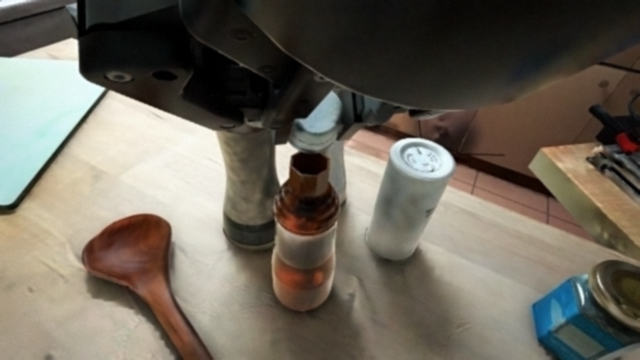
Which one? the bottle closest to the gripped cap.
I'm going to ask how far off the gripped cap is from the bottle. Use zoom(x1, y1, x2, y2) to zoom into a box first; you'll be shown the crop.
zoom(230, 40, 390, 200)
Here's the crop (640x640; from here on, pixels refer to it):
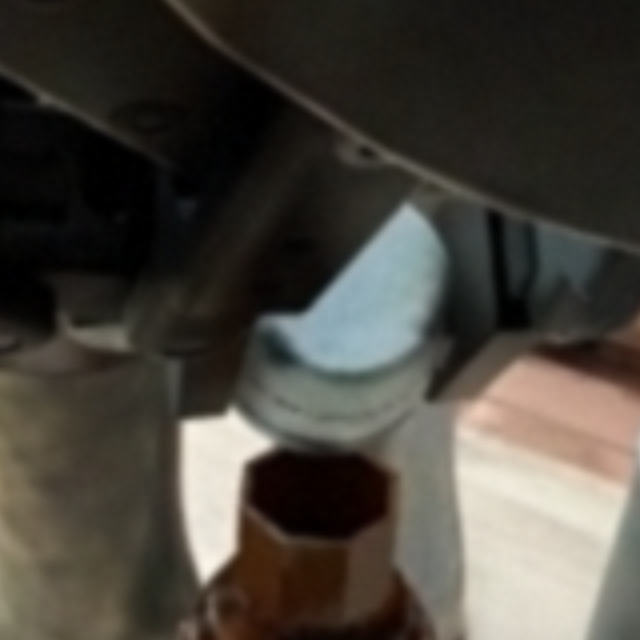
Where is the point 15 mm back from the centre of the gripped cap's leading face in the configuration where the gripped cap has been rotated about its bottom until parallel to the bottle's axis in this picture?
[329, 258]
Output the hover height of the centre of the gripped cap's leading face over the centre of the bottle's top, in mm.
20.6
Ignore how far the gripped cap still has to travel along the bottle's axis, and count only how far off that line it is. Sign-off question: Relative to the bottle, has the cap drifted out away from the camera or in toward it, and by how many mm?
Out away from the camera, 4.3 mm
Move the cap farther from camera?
No
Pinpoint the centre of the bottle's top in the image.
[320, 490]
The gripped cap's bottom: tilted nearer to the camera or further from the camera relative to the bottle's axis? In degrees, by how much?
26° further
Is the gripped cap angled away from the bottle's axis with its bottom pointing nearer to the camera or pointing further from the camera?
Further
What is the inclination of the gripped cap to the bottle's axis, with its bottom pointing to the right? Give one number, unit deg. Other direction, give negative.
-6
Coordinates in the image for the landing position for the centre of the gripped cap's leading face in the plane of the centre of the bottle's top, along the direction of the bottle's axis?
[315, 469]
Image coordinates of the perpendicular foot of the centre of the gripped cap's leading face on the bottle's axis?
[328, 374]
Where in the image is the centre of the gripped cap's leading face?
[322, 354]
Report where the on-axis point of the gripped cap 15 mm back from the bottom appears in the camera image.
[338, 299]
